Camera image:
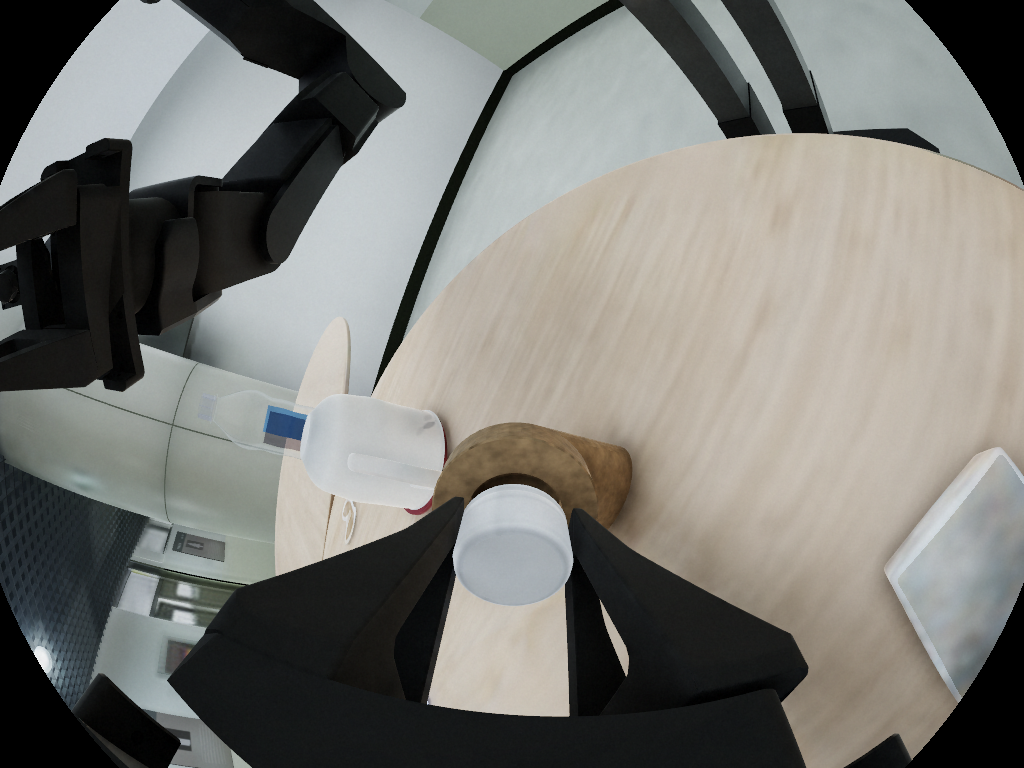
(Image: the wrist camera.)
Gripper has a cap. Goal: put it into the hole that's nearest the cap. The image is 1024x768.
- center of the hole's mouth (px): [515, 515]
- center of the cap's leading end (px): [513, 523]
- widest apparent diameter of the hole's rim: 95 px
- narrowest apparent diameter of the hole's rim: 79 px
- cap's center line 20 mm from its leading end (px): [512, 567]
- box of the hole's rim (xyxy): [467, 473, 562, 552]
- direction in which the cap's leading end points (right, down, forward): [0.02, -0.27, 0.96]
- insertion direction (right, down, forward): [0.02, -0.20, 0.98]
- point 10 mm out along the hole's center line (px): [514, 530]
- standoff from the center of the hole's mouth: 18.1 mm
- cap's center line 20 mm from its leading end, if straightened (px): [512, 563]
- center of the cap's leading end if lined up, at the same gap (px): [514, 544]
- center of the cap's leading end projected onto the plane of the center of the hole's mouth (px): [514, 496]

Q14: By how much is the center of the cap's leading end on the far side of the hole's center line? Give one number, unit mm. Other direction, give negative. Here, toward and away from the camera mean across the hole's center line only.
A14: -8.0

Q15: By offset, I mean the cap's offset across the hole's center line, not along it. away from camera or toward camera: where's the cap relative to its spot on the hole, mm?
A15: toward camera, 8.0 mm

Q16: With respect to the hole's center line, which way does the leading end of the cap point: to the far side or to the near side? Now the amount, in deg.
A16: near side, 4°

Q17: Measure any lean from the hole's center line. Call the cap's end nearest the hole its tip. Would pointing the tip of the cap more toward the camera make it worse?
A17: Yes

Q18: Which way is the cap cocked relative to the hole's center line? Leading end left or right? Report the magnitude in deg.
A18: 0°

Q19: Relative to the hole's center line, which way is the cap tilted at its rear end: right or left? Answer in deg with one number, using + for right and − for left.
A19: 0
